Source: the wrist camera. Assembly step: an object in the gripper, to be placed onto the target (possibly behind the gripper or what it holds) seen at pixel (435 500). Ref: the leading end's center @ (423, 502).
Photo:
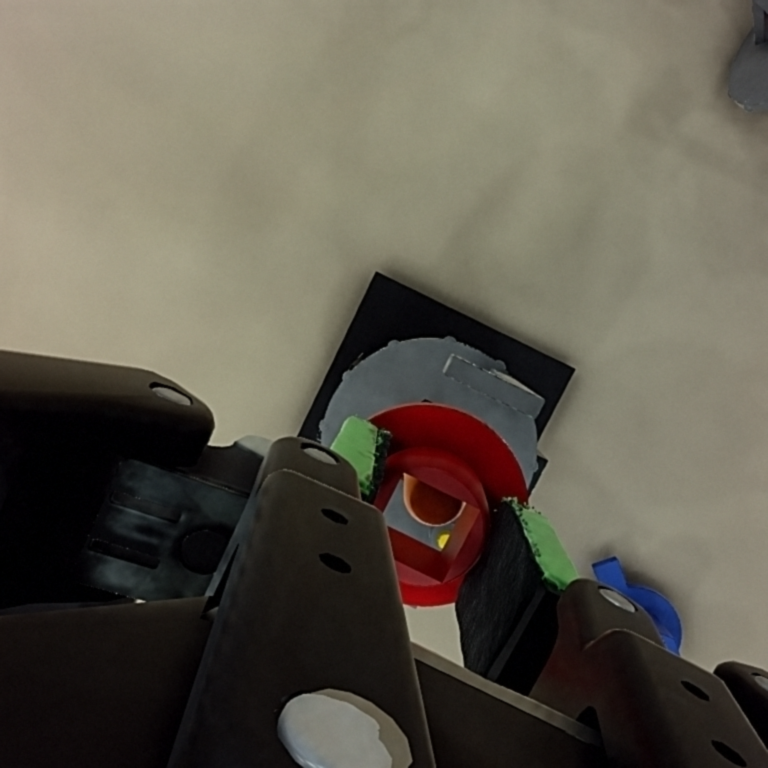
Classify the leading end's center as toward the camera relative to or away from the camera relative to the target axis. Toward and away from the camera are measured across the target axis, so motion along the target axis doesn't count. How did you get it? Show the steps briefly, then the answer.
Leading end at (423, 502), target at (435, 500)
Gap along the axis ≈ 11.5 mm
Pushed straight on, it lands at (422, 487)
Its miss has a component of 14.3 px toward the camera
Scale that way ≈ 4.57 px/mm
Offset = 14.3 / 4.57 = 3.1 mm
=> toward
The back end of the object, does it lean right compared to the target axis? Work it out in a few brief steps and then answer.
Leading end at (423, 502)
10 mm back along its center line: (423, 517)
If it were straight, that would be at (424, 516)
The difference has a component of 1.7 px left
At about 5.45 px/mm, that's 1.7 / 5.45 = 0.3 mm
Its back end leans asin(0.3 / 10) = 2° that way, so its leading end points right
=> no
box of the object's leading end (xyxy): [324, 402, 525, 598]
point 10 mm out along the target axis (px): (437, 513)
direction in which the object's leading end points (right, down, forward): [0.06, -0.12, 0.99]
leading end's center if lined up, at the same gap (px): (438, 515)
